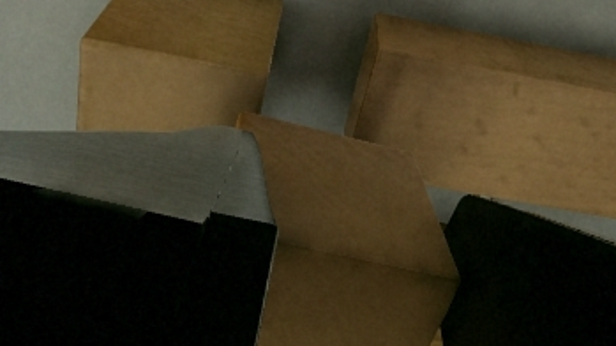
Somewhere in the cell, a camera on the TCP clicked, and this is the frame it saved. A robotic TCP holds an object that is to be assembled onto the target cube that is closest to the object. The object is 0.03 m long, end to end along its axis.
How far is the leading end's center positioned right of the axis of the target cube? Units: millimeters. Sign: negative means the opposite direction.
25.2
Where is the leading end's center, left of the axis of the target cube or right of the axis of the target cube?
Right
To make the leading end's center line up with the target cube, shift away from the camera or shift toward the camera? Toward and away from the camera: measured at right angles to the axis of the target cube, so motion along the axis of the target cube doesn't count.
Toward
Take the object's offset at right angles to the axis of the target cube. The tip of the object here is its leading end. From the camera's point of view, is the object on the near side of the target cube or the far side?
The far side.
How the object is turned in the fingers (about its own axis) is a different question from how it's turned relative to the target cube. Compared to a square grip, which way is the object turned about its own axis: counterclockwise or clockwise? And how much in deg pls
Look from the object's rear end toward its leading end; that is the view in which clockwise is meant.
Clockwise, 1°
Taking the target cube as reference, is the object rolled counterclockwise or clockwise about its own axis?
Clockwise
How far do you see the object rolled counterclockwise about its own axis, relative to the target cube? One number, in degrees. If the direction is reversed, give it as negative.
-6
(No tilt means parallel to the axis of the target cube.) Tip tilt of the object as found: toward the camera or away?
As found, the tip is tilted 8° away from the camera.
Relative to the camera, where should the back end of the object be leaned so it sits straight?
Away from the camera
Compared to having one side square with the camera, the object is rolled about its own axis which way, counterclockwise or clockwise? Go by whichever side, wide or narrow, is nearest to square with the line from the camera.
Clockwise
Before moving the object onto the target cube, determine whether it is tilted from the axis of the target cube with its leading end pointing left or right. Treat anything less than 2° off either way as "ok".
Left
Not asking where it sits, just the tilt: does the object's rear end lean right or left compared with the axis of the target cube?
Right
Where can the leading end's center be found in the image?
(302, 204)
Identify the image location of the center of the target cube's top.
(165, 131)
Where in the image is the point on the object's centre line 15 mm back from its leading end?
(306, 266)
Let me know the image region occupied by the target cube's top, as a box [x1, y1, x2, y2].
[71, 37, 269, 213]
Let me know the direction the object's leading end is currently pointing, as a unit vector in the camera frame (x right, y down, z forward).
[-0.09, -0.35, 0.93]
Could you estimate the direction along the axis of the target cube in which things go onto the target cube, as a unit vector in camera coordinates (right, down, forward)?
[0.02, -0.46, 0.89]
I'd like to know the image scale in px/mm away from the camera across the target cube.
4.7
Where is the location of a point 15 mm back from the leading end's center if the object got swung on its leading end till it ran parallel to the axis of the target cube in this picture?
(296, 276)
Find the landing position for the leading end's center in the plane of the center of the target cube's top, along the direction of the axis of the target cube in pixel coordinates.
(304, 185)
